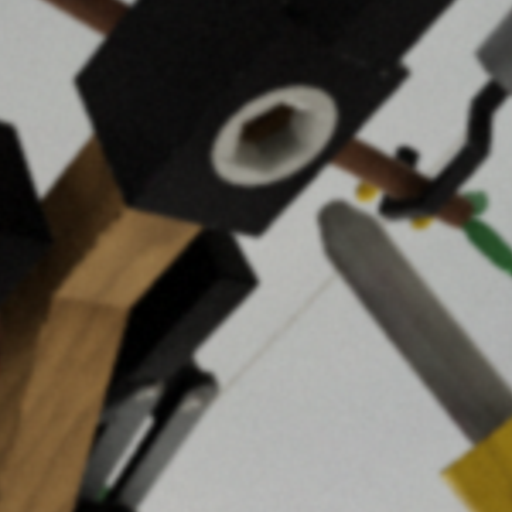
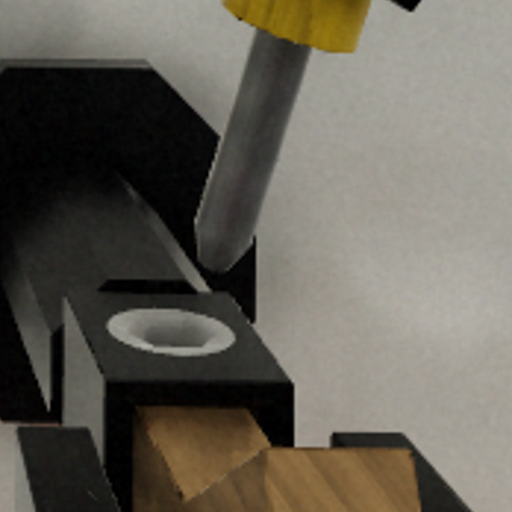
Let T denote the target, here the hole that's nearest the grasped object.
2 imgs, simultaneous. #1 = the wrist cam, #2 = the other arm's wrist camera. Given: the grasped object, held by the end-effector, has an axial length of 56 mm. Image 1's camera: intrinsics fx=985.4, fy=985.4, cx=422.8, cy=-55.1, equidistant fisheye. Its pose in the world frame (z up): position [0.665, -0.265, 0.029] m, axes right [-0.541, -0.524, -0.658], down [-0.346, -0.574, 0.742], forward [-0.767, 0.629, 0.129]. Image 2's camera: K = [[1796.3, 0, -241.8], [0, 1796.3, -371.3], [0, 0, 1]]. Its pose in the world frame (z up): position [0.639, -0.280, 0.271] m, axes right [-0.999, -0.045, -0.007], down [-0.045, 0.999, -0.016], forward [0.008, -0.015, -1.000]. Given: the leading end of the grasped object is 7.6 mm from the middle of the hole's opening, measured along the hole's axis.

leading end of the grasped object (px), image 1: [327, 206]
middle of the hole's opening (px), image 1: [275, 137]
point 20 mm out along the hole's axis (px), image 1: [368, 286]
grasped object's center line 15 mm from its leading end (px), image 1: [416, 322]
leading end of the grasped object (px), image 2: [212, 267]
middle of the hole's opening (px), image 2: [170, 331]
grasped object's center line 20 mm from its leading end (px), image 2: [264, 98]
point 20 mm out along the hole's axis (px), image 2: [172, 153]
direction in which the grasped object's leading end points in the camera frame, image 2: [-0.29, 0.96, 0.04]
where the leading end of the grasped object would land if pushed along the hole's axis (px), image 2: [211, 336]
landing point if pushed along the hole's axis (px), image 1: [295, 154]

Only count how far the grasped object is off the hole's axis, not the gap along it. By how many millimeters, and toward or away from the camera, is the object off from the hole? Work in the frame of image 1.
4.4 mm away from the camera.

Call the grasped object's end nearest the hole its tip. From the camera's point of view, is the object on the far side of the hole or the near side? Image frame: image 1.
The far side
